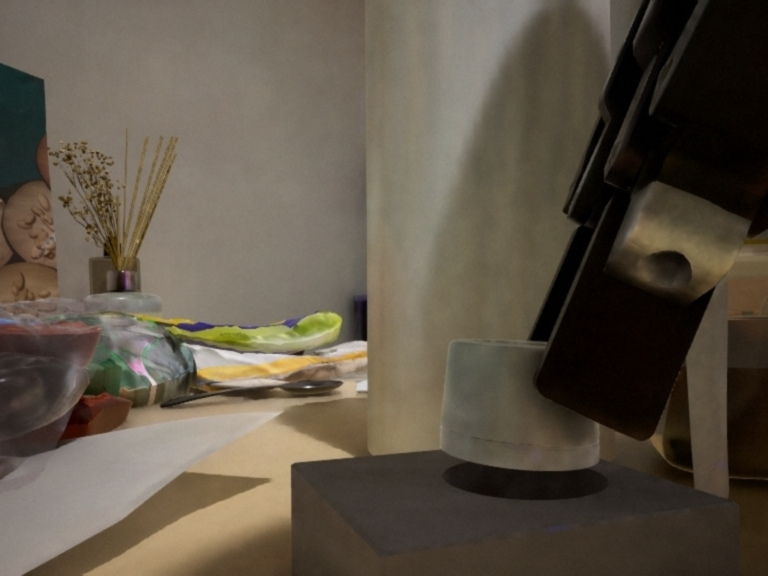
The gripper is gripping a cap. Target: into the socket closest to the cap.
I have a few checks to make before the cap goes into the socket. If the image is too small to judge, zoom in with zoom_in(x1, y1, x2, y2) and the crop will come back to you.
zoom_in(330, 206, 700, 576)
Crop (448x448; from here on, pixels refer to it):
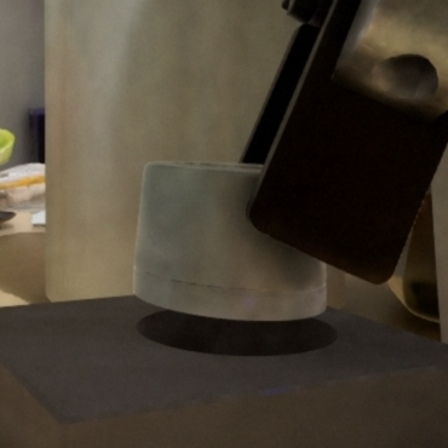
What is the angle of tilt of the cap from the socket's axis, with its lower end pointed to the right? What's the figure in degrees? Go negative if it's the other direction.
-3.4
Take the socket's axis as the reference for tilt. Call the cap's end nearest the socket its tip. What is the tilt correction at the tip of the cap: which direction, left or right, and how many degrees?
Right, 3.4°
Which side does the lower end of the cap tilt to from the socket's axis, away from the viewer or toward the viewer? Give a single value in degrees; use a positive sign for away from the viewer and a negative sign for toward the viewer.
0.1
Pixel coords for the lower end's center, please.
[227, 296]
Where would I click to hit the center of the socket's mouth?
[234, 327]
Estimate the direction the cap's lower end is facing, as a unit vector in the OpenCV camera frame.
[-0.04, 1.00, -0.02]
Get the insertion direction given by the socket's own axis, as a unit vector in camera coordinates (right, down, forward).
[0.01, 1.00, -0.03]
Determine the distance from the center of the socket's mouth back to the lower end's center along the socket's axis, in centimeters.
0.52
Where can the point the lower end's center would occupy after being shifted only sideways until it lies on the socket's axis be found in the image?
[234, 296]
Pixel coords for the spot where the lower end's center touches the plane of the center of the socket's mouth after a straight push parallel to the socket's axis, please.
[228, 327]
